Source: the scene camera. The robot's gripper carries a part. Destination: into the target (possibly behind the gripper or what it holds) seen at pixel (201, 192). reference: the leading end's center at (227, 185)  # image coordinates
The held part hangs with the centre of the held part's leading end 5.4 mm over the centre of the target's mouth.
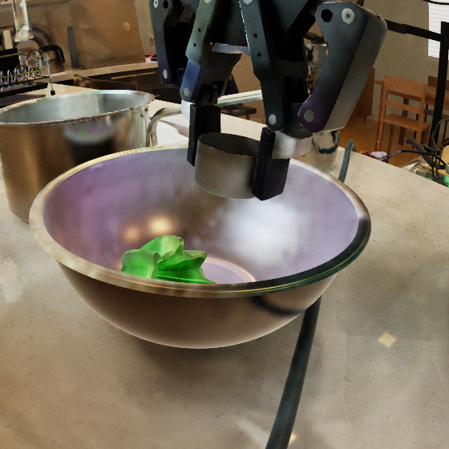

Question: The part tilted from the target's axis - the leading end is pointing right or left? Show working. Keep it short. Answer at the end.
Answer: Leading end at (227, 185)
20 mm back along its center line: (233, 152)
If it were straight, that would be at (228, 152)
The difference has a component of 4.8 px right
At about 1.77 px/mm, that's 4.8 / 1.77 = 2.7 mm
Its back end leans asin(2.7 / 20) = 8° that way, so its leading end points left
So: Left

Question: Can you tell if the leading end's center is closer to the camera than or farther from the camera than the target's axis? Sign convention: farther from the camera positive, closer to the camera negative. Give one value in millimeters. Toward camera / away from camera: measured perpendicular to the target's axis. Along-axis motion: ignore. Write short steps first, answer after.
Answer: Leading end at (227, 185), target at (201, 192)
Gap along the axis ≈ 5.4 mm
Pushed straight in, it lands at (227, 193)
Its miss has a component of 0.4 px closer to the camera
Scale that way ≈ 0.69 px/mm
Offset = 0.4 / 0.69 = 0.6 mm
So: -0.6

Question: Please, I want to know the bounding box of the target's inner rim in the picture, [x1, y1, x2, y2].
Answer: [43, 146, 358, 287]

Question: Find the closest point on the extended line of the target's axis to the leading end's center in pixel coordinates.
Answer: (201, 183)
